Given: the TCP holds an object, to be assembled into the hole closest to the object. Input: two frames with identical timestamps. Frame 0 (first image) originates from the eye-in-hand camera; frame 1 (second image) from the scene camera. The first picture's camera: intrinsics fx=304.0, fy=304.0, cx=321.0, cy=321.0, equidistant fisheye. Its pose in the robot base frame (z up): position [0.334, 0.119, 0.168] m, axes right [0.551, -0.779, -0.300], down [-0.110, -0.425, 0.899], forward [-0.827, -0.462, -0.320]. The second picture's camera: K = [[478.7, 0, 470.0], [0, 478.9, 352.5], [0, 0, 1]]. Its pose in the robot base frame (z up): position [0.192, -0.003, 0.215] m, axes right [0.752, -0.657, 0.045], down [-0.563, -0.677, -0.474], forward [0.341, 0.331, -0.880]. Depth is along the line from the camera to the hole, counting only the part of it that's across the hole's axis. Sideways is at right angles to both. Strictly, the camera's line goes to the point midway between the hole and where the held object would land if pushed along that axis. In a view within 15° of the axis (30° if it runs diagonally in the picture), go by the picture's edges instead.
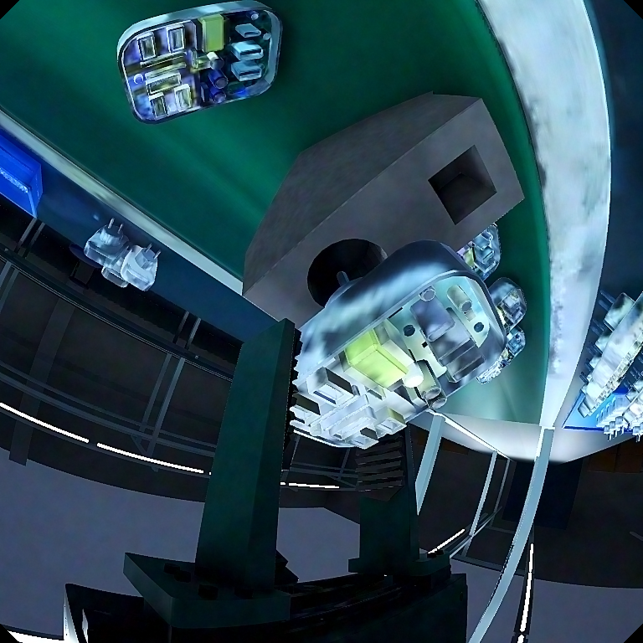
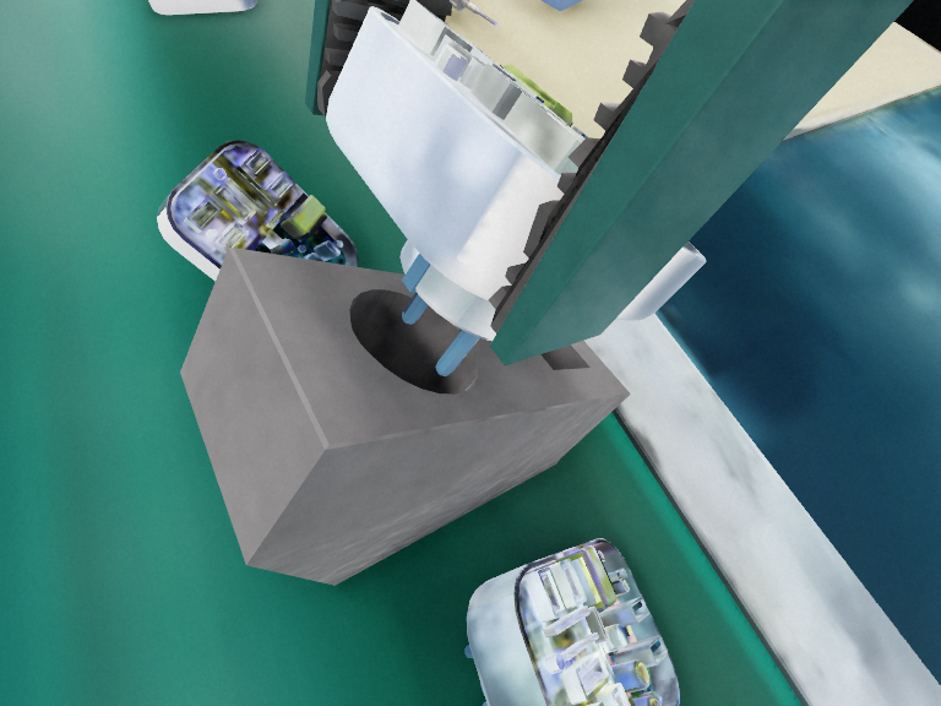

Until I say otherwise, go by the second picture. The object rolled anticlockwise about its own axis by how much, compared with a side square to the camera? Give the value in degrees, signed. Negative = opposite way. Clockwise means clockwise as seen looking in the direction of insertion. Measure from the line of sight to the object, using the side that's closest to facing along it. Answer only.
-36
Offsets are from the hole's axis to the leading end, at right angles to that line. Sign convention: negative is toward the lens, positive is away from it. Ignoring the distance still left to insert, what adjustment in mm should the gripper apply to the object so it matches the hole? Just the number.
3.6
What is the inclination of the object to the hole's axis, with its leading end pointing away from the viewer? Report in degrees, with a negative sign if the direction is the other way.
0
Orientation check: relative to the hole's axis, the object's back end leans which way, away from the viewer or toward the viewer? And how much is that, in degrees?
0°
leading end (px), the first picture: (353, 285)
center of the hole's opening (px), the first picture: (349, 277)
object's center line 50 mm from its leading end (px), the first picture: (387, 364)
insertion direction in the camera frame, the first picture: [-0.16, -0.64, 0.75]
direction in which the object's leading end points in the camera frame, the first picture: [-0.17, -0.64, 0.75]
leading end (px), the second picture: (422, 346)
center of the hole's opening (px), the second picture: (417, 338)
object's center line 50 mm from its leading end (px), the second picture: (539, 187)
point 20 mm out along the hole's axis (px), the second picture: (456, 283)
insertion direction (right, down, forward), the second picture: [-0.55, 0.69, 0.48]
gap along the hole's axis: 1.1 mm
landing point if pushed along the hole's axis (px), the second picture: (420, 349)
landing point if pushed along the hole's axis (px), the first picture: (352, 284)
